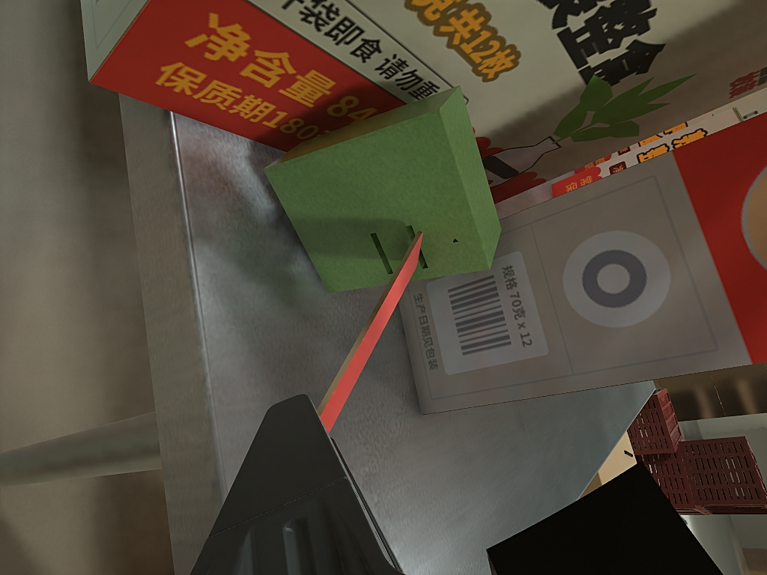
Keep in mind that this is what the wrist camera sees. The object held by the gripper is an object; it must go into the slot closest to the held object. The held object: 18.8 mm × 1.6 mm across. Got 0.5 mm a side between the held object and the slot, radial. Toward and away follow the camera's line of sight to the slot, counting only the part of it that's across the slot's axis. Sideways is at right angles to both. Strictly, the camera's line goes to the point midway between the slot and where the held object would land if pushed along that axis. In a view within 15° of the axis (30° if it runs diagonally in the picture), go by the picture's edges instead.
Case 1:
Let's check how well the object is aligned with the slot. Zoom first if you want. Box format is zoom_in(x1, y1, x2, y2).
zoom_in(320, 170, 530, 380)
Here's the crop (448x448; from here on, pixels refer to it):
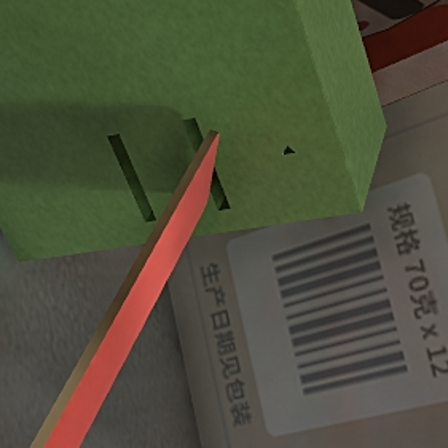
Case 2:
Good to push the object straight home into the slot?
No. Tilt the object's back end 10 deg closer to the camera, pivoting on its leading end. Twist it 31 deg counterclockwise, as seen from its back end. Move the object 3.0 mm farther from the camera. Then push it straight in.
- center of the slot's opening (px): (206, 165)
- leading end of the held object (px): (209, 166)
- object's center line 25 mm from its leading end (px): (158, 260)
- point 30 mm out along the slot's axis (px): (155, 259)
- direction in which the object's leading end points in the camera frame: [0.39, -0.68, 0.63]
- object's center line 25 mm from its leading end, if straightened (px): (166, 245)
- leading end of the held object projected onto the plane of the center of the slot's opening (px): (215, 155)
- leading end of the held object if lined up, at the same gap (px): (200, 176)
